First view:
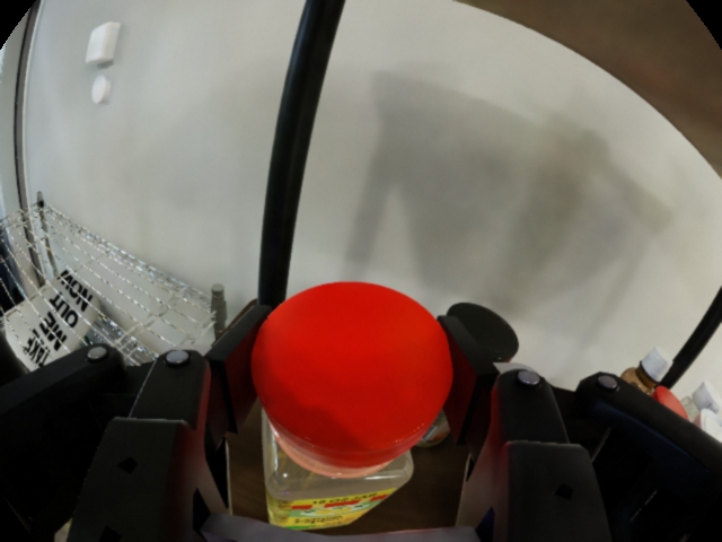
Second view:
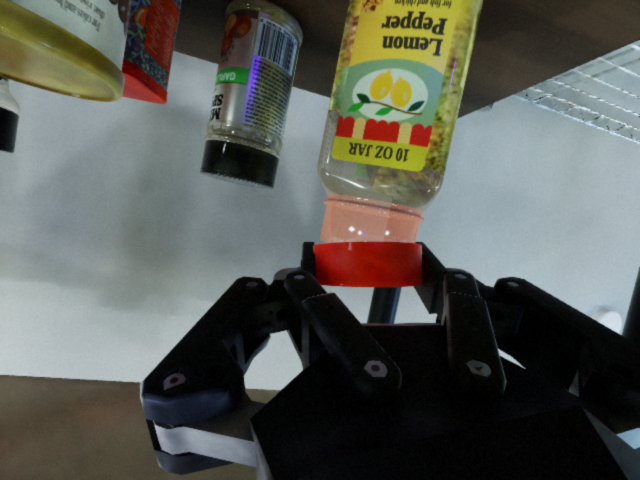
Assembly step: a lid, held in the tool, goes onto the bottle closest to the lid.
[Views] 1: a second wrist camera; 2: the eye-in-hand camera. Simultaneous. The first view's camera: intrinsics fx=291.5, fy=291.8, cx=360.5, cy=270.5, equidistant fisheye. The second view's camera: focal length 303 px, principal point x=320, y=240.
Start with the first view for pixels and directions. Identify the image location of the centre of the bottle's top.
x=341, y=409
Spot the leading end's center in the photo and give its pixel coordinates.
x=351, y=383
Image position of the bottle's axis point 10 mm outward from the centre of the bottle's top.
x=346, y=394
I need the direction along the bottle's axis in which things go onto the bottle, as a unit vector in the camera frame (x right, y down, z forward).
[-0.24, 0.83, 0.50]
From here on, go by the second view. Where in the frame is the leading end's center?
x=365, y=245
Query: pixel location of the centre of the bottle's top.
x=372, y=213
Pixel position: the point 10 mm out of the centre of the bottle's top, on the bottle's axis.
x=368, y=232
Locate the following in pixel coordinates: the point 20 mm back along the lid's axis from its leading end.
x=366, y=284
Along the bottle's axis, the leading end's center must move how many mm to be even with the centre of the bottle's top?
17.3 mm
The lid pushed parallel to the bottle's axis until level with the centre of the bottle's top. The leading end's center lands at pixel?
x=372, y=213
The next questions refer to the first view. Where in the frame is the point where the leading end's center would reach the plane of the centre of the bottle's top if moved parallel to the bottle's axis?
x=340, y=411
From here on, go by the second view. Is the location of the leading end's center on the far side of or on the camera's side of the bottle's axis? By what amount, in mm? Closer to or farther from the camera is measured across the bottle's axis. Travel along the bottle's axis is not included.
Camera's side, 0.6 mm
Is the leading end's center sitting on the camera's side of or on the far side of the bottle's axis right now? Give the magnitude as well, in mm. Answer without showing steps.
Camera's side, 0.6 mm
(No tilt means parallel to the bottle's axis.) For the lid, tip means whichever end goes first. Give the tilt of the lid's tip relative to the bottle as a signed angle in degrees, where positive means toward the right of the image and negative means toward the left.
-12°
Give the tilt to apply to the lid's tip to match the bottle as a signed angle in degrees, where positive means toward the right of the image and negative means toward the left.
+12°
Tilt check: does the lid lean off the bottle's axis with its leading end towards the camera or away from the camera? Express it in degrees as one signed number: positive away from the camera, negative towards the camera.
+7
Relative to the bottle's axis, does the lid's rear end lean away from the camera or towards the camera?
Towards
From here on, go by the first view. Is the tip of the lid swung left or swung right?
It's swung right.
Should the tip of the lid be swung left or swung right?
It should be swung left.
